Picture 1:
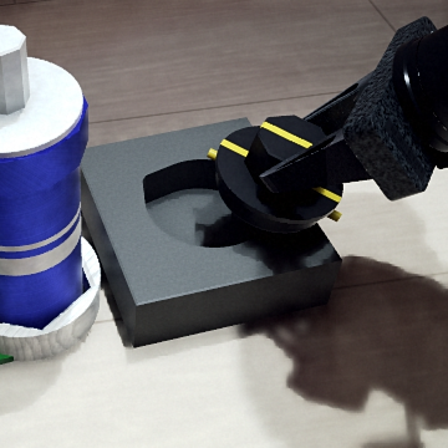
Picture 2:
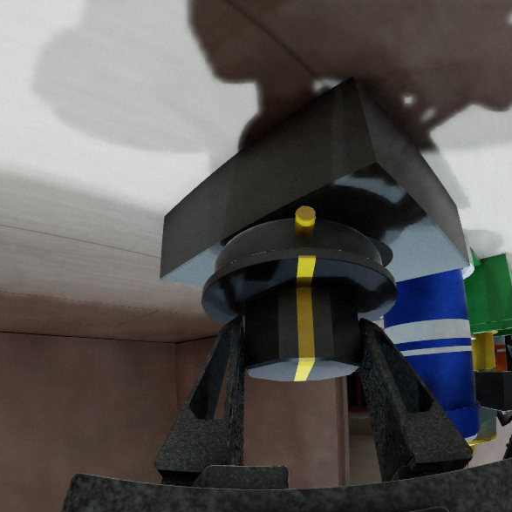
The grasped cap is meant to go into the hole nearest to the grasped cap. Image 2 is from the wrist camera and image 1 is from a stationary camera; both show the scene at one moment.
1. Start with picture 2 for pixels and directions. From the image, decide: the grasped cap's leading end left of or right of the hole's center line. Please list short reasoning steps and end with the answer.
Leading end at (297, 265), hole at (318, 264)
Gap along the axis ≈ 12.0 mm
Pushed straight in, it lands at (296, 239)
Its miss has a component of 20.3 px left
Scale that way ≈ 2.05 px/mm
Offset = 20.3 / 2.05 = 9.9 mm
=> left

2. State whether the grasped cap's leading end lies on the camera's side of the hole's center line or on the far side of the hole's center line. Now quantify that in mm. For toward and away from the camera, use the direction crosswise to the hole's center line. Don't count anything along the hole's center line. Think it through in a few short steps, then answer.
Picture 2: leading end at (297, 265), hole at (318, 264)
Picture 1: leading end at (268, 192), hole at (207, 200)
Let g be the gap along the axis, d the offset away from picture 2's camera, and s the offset to the right in picture 2
s ≈ -9.9 mm
In picture 2 it looks -0.3 mm out along the axis: 0.94 g + 0.33 d + 0.01 s = -0.3
In picture 1 it looks 36.3 mm across the axis (right is positive): -0.98 d - 0.2 s = 36.3
Solving: g = 12.1 mm, d = -35.0 mm
=> 35.0 mm to the camera's side

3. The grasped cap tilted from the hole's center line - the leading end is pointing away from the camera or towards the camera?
away

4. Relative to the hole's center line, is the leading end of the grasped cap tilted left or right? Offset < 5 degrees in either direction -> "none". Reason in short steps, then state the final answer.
Leading end at (297, 265)
30 mm back along its center line: (301, 332)
If it were straight, that would be at (302, 335)
The difference has a component of 0.3 px left
At about 2.5 px/mm, that's 0.3 / 2.5 = 0.1 mm
Its back end leans asin(0.1 / 30) = 0° that way
=> none
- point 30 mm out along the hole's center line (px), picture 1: (212, 166)
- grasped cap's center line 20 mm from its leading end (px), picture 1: (280, 170)
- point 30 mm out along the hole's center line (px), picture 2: (322, 318)
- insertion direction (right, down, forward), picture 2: [-0.05, -0.99, 0.12]
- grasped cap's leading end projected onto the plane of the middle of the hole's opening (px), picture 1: (265, 205)

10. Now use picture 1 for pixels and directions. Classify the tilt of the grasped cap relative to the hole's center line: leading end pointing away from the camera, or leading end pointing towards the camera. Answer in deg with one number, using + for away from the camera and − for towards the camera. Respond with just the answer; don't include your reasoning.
1
